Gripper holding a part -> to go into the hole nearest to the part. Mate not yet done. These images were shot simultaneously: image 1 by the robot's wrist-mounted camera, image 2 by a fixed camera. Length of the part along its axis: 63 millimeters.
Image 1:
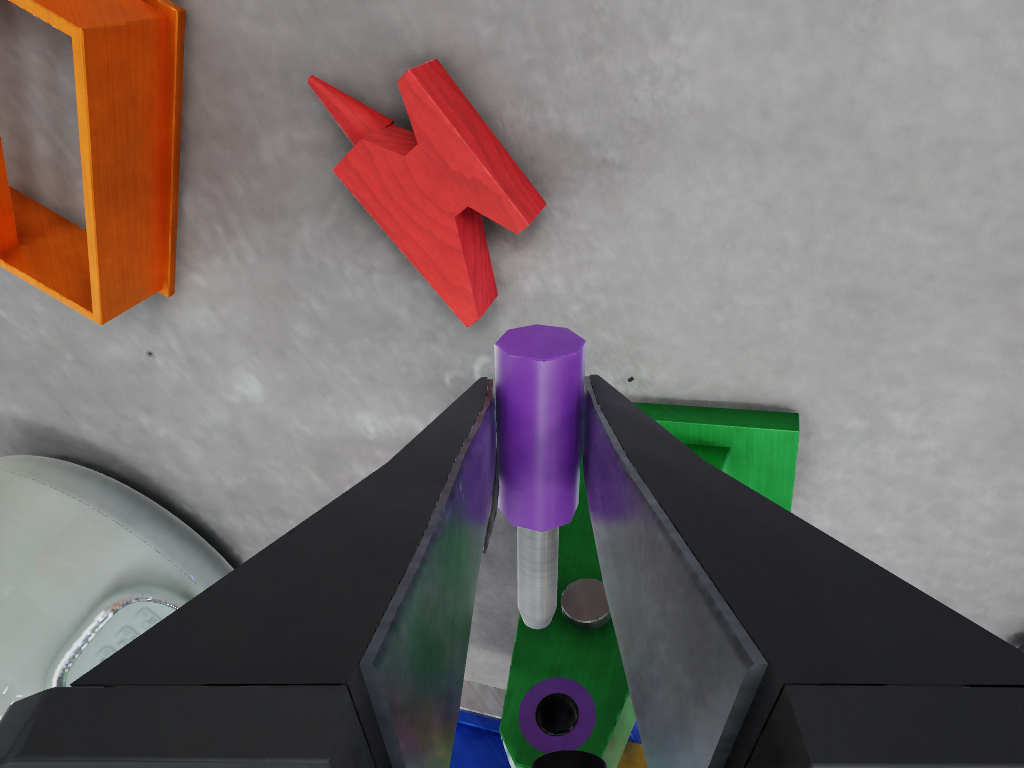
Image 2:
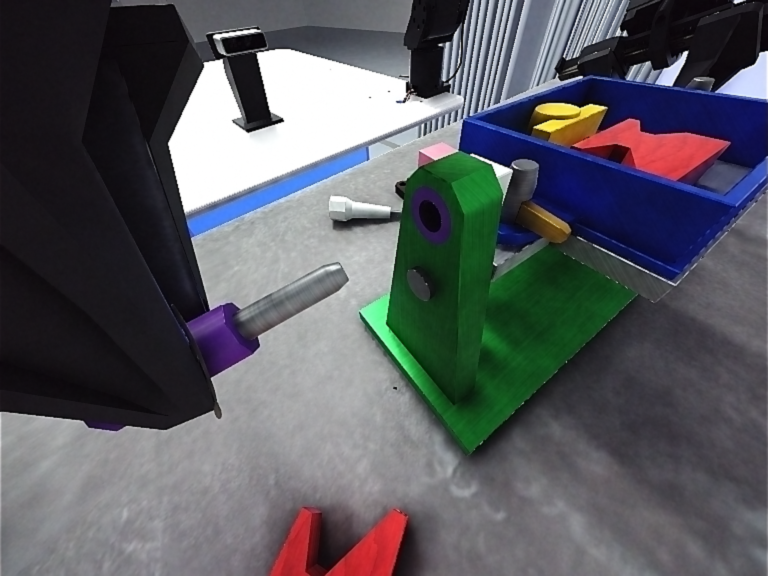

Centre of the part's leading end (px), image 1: [537, 618]
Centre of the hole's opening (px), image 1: [557, 714]
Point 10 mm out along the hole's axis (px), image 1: [550, 689]
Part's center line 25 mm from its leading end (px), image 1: [538, 524]
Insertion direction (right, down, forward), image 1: [0.18, 0.83, 0.53]
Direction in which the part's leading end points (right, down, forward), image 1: [0.01, 0.89, 0.45]
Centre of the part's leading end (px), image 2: [344, 271]
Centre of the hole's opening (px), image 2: [430, 216]
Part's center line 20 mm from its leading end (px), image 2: [275, 308]
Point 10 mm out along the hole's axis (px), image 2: [404, 229]
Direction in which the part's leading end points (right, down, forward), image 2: [0.86, -0.49, 0.15]
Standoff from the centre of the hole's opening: 31.1 mm
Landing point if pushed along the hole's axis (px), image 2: [430, 224]
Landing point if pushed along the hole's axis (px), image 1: [557, 702]
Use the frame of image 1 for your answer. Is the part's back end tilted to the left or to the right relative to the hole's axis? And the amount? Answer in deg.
10° right
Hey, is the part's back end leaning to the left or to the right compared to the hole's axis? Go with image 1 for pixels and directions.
Right
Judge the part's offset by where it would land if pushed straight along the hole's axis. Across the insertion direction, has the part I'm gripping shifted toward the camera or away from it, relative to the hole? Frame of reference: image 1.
It has shifted away from the camera.
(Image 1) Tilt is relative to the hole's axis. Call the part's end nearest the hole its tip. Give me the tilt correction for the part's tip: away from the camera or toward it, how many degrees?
Away from the camera, 4°
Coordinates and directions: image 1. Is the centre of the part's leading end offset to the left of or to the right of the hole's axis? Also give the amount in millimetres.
0.7 mm right
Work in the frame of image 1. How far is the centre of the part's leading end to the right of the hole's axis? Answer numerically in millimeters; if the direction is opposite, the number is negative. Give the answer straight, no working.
+0.7
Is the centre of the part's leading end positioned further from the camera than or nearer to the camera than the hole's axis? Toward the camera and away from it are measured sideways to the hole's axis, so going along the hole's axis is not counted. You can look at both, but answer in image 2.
Further
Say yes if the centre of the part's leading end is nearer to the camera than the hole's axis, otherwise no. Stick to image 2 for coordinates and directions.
No
